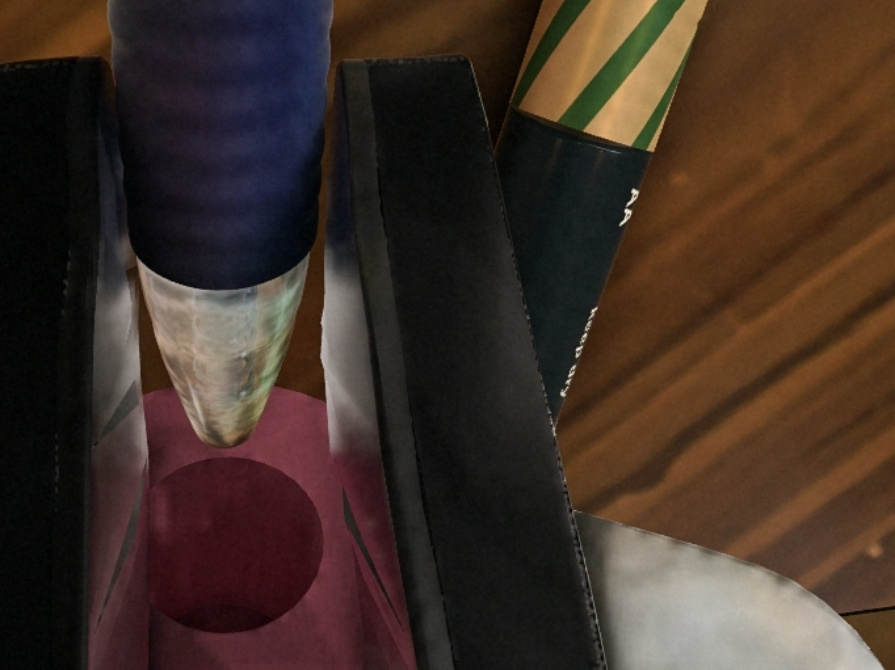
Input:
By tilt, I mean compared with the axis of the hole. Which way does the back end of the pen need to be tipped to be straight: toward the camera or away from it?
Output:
The back end needs to be tipped away from the camera.
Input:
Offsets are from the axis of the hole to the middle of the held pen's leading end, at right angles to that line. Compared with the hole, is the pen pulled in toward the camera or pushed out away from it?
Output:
Pushed out
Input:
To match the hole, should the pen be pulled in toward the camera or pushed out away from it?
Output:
Pulled in
